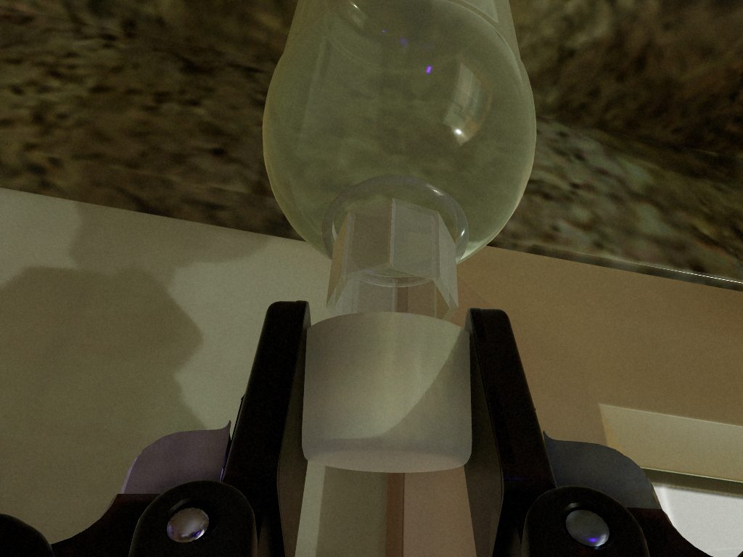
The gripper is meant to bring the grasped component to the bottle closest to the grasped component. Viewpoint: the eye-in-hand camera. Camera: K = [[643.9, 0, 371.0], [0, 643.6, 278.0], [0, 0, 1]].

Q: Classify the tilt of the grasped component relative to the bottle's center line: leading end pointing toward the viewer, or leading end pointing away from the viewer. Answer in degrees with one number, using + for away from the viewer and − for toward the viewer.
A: -17.9
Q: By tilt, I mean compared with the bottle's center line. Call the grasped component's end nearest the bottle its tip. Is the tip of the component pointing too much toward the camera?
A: Yes
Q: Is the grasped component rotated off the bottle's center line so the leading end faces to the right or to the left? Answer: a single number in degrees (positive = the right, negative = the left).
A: -0.7
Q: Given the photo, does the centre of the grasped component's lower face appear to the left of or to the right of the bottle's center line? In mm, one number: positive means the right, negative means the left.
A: 0
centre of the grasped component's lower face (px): (388, 341)
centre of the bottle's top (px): (391, 307)
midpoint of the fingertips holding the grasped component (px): (386, 348)
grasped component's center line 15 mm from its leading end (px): (385, 433)
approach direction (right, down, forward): [0.05, -0.74, 0.67]
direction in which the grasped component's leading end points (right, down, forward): [0.04, -0.91, 0.41]
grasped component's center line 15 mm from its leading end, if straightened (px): (384, 423)
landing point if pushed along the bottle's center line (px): (389, 307)
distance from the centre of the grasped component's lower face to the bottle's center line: 0 mm
